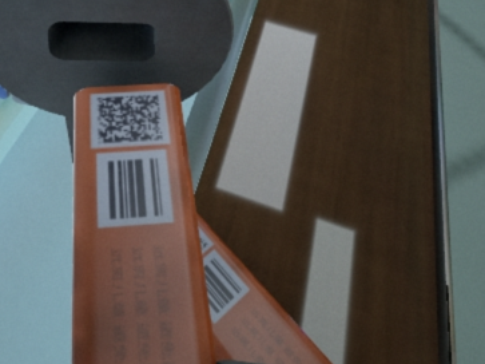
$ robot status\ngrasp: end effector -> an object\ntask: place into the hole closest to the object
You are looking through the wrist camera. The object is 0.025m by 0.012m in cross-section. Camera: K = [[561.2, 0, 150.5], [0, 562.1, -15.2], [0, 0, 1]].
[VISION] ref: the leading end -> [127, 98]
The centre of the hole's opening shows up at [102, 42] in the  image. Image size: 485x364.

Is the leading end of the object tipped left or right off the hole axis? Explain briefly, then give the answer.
Leading end at [127, 98]
50 mm back along its center line: [142, 339]
If it were straight, that would be at [127, 330]
The difference has a component of 16.0 px right
At about 5.68 px/mm, that's 16.0 / 5.68 = 2.8 mm
Its back end leans asin(2.8 / 50) = 3° that way, so its leading end points left
Answer: Left

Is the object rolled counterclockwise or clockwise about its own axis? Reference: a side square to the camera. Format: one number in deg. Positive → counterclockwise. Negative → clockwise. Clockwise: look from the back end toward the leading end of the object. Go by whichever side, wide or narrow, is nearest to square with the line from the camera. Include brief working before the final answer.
Across its leading end, its midline runs from [74, 100] to [178, 95]
Square to the camera, that would run from [74, 101] to [178, 94]
So it's rolled about 2° clockwise
Answer: -2

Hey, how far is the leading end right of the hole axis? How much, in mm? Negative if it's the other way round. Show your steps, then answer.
Leading end at [127, 98], hole at [102, 42]
Gap along the axis ≈ 10.2 mm
Pushed straight in, it lands at [127, 65]
Its miss has a component of 24.6 px right
Scale that way ≈ 4.03 px/mm
Offset = 24.6 / 4.03 = 6.1 mm
Answer: 6.1

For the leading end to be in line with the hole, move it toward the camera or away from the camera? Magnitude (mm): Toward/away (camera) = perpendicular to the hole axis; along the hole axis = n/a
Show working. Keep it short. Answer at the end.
Leading end at [127, 98], hole at [102, 42]
Gap along the axis ≈ 10.2 mm
Pushed straight in, it lands at [127, 65]
Its miss has a component of 23.4 px away from the camera
Scale that way ≈ 2.75 px/mm
Offset = 23.4 / 2.75 = 8.5 mm
Answer: Toward, 8.5 mm

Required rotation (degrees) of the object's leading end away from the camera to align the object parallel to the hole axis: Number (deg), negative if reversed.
7

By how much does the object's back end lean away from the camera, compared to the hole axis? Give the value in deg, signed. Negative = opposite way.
7

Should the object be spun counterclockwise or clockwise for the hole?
Clockwise

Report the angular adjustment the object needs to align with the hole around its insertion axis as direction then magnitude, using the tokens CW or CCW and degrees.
CW 2

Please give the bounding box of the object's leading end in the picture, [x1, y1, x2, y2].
[74, 82, 179, 112]

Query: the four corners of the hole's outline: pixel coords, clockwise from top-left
[46, 21], [158, 23], [154, 61], [49, 59]

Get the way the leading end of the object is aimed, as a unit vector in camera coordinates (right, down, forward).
[-0.08, -0.73, 0.68]

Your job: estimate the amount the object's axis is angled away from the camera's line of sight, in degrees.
59°
